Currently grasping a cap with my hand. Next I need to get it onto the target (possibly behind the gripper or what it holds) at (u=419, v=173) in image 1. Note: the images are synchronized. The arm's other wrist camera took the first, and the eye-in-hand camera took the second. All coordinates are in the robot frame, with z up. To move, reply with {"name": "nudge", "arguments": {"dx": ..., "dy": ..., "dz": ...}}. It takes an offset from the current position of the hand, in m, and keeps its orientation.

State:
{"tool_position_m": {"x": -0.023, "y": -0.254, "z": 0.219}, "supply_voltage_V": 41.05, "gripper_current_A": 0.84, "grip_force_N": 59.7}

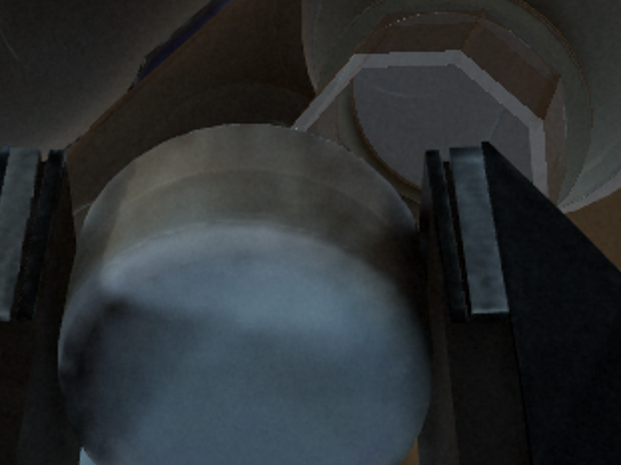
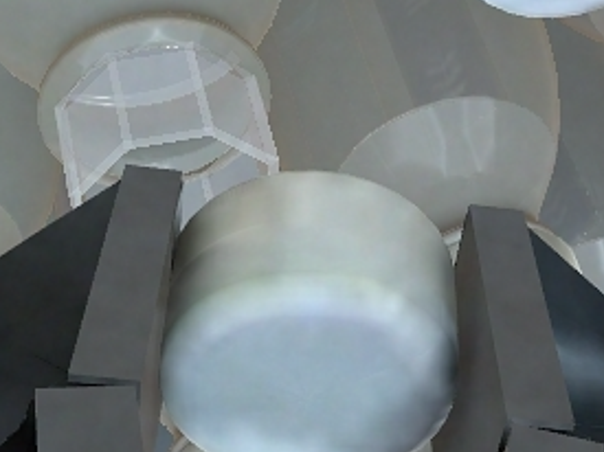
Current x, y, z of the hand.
{"x": -0.023, "y": -0.254, "z": 0.219}
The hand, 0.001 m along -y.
{"name": "nudge", "arguments": {"dx": 0.000, "dy": -0.001, "dz": 0.000}}
